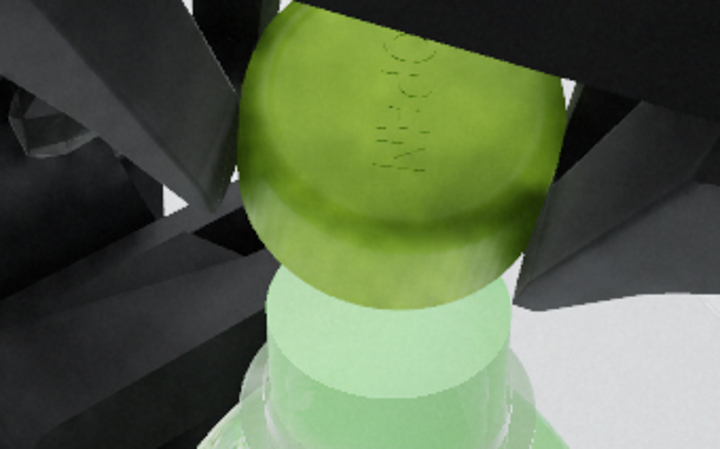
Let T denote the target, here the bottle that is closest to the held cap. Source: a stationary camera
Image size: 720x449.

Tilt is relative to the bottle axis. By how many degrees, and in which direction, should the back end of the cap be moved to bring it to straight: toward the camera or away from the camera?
21.8°, away from the camera
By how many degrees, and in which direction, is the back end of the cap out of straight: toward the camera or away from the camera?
21.8°, toward the camera
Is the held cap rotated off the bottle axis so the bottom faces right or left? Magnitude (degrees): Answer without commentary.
left, 4.1°
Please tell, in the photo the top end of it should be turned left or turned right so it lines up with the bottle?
left
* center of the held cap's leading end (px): (392, 164)
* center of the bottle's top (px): (388, 304)
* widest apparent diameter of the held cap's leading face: 312 px
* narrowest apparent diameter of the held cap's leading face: 275 px
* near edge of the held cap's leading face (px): (384, 309)
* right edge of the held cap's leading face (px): (548, 174)
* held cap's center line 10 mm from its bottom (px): (401, 114)
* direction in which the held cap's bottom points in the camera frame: [-0.02, 0.52, 0.86]
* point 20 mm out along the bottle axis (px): (392, 158)
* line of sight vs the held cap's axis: 27.8°
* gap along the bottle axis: 19.5 mm
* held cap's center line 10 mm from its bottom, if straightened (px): (394, 83)
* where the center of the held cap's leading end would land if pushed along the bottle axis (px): (389, 306)
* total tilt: 22.2°
